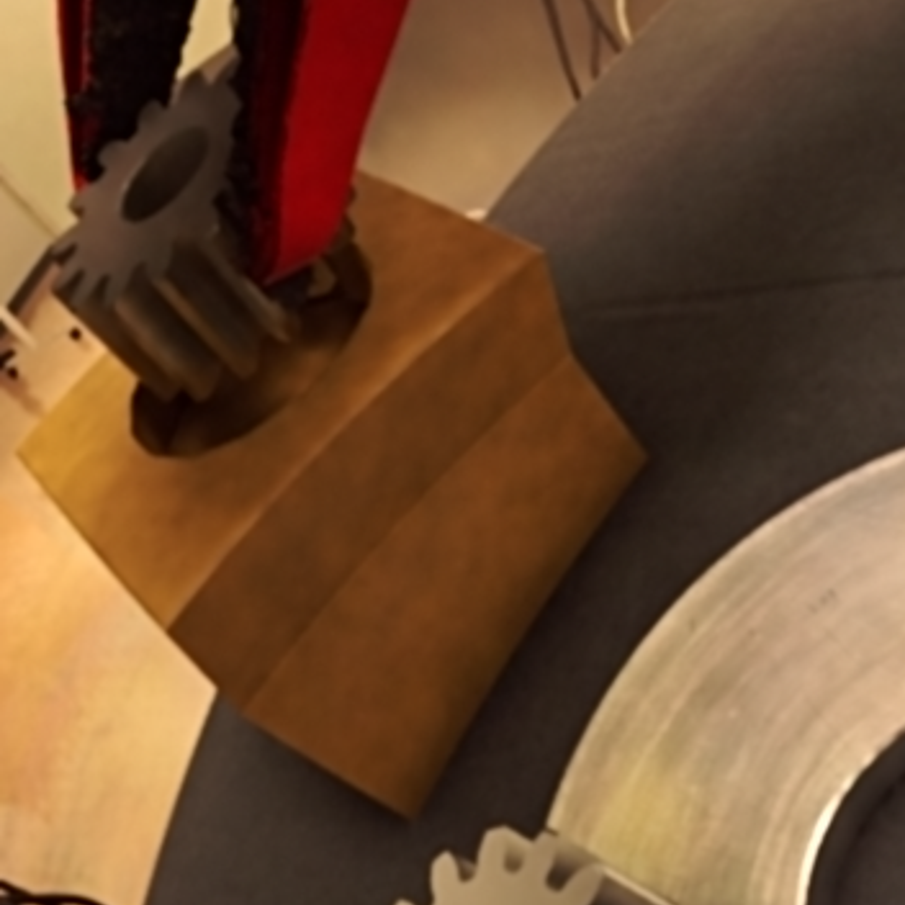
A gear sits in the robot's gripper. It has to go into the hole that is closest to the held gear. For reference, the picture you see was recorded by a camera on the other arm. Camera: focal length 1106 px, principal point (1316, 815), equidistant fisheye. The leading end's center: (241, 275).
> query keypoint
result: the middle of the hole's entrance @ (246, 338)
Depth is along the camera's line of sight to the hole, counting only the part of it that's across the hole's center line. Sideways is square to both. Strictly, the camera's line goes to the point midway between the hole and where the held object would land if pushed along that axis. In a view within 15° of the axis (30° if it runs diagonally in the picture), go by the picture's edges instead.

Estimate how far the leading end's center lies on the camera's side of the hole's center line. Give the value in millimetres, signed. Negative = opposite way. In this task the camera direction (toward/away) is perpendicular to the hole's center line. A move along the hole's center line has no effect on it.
-8.2

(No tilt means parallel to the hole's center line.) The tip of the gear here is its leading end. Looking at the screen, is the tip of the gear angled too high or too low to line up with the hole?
Too high

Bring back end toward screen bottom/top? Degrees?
Toward screen top, 10°

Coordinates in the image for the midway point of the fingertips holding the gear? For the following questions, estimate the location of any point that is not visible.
(209, 254)

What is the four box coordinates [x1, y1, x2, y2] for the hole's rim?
[130, 237, 372, 457]

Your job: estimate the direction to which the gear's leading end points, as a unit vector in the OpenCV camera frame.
[-0.29, 0.17, 0.94]

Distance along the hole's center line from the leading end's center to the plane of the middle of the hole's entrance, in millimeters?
5.4 mm

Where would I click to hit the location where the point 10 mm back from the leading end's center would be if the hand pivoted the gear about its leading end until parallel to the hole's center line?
(218, 225)

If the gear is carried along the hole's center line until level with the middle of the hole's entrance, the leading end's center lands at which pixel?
(254, 301)
